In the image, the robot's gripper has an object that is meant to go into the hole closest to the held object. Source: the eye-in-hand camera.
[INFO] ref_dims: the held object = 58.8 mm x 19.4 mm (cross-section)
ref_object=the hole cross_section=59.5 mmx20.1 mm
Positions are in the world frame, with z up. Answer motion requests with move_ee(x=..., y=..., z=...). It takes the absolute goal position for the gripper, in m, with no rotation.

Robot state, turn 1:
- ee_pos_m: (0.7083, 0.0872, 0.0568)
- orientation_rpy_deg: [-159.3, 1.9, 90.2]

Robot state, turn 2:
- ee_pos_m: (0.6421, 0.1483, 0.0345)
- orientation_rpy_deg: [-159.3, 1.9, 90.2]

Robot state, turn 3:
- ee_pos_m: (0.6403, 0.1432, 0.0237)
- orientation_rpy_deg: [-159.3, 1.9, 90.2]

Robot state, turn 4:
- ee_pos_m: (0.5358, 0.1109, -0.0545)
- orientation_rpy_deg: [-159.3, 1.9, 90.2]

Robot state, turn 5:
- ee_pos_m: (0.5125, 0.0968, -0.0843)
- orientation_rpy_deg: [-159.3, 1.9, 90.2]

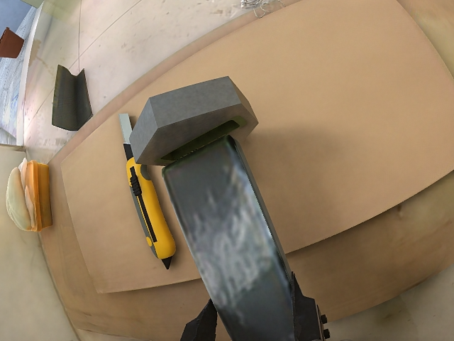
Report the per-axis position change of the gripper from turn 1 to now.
(-0.1958, 0.0096, -0.1411)

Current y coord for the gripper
0.0968 m
